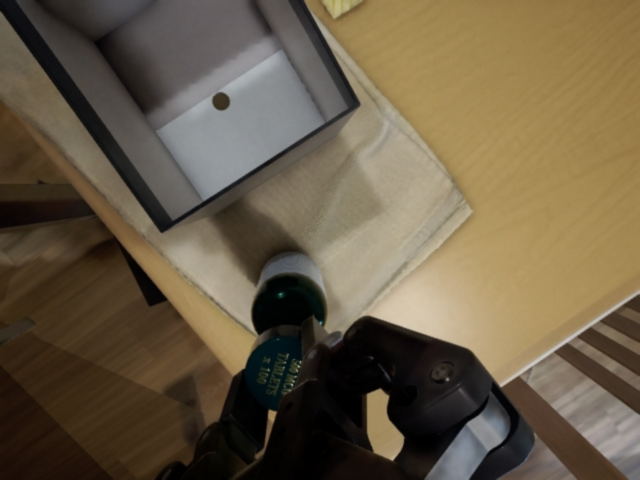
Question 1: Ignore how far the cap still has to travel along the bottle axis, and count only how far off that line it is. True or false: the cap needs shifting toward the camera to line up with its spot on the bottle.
True
